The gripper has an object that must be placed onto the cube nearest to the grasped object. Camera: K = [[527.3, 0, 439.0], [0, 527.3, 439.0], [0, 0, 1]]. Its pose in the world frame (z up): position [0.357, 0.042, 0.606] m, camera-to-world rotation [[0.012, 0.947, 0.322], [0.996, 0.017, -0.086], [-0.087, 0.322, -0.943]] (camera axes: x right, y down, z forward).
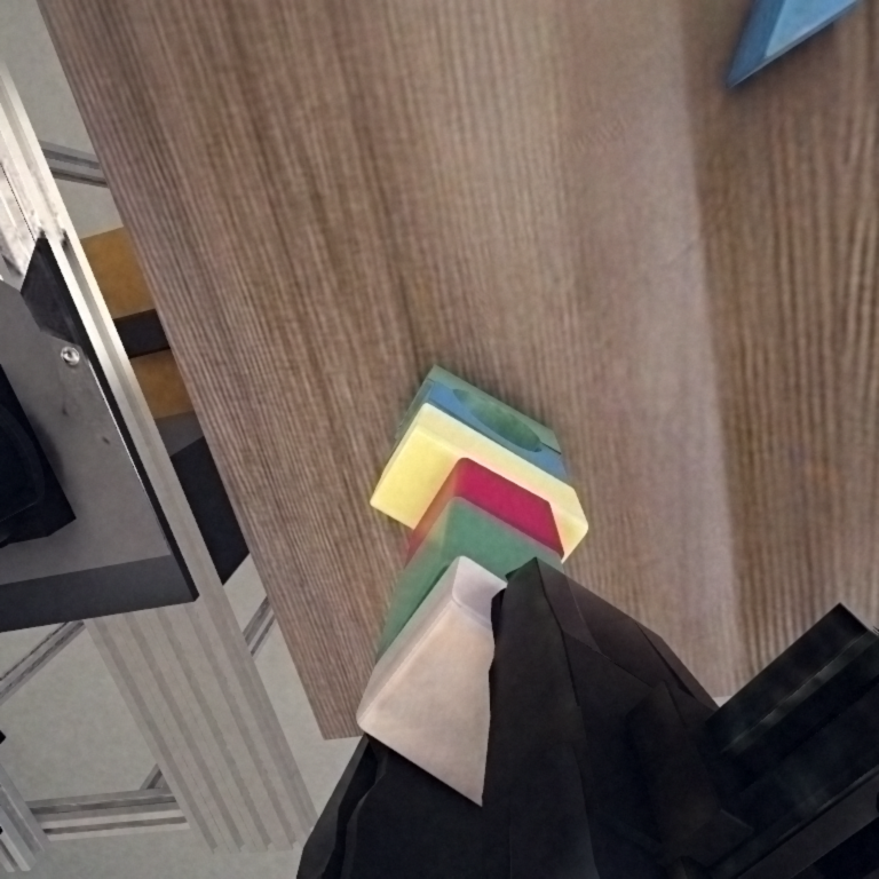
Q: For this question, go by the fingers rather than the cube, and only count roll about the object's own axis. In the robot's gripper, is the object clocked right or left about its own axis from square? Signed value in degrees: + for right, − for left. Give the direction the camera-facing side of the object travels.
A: -1
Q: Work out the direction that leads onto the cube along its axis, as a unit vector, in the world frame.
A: [0.00, 0.00, -1.00]
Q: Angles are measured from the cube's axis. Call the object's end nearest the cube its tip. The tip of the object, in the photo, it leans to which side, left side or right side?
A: right
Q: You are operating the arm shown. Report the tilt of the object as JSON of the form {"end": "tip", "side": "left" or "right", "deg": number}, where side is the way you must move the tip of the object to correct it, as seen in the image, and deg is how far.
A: {"end": "tip", "side": "left", "deg": 4}
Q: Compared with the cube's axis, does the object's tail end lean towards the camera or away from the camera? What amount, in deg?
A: Towards, 4 degrees
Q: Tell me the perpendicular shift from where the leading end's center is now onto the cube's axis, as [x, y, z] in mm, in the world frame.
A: [2.7, -2.2, 0.0]
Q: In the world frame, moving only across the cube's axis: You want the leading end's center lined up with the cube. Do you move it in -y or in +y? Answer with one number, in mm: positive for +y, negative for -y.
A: -2.2
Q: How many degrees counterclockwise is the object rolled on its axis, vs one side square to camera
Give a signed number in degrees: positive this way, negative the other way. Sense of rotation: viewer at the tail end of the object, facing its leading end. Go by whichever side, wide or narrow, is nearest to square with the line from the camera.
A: -29
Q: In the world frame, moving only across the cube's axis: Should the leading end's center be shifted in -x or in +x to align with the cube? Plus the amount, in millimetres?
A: +x, 2.7 mm
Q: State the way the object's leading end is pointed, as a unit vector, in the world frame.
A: [0.06, 0.06, -1.00]
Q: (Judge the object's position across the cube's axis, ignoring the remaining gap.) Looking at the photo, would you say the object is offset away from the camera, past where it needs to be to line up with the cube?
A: No
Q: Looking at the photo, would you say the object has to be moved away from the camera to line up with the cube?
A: Yes
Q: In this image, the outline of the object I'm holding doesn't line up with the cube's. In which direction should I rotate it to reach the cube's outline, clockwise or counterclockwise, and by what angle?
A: Counterclockwise, 2°.
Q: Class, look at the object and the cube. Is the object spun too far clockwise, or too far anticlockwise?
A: clockwise
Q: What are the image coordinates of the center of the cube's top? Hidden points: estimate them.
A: (474, 655)
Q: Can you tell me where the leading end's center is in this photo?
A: (486, 655)
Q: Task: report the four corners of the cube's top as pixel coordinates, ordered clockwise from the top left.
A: (445, 558), (587, 638), (499, 740), (368, 670)
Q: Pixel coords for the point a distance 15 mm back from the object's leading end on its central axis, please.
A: (480, 719)
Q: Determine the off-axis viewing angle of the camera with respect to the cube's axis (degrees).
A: 41 degrees
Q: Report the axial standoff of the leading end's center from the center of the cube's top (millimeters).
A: 3.0 mm
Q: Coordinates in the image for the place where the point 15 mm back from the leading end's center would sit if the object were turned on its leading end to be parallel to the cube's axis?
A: (486, 724)
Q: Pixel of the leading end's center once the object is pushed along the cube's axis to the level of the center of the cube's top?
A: (486, 643)
